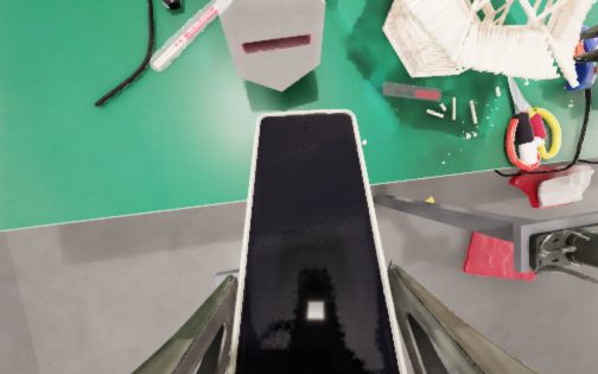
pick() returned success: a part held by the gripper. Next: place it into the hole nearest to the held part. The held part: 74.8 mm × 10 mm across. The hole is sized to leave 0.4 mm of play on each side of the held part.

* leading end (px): [305, 114]
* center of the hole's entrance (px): [277, 44]
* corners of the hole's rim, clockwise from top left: [241, 43], [310, 34], [310, 44], [244, 54]
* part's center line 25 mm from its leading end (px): [306, 139]
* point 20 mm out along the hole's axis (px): [281, 55]
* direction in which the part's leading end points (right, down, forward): [-0.02, -0.90, 0.44]
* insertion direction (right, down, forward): [-0.25, -0.88, 0.39]
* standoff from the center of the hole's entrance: 121.0 mm
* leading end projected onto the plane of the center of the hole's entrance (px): [275, 29]
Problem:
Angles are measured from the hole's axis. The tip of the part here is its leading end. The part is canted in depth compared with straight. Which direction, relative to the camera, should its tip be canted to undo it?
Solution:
Toward the camera
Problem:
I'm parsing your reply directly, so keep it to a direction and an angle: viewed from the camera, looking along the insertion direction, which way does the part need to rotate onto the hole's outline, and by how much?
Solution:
clockwise 3°
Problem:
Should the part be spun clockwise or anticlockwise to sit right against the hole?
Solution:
clockwise
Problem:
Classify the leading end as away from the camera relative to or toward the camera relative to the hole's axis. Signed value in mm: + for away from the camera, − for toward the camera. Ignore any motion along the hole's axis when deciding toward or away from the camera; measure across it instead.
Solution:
-13.2
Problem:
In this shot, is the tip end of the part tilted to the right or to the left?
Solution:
It's tilted to the right.
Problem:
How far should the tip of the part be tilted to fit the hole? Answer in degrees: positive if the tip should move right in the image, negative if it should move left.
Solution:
-12°
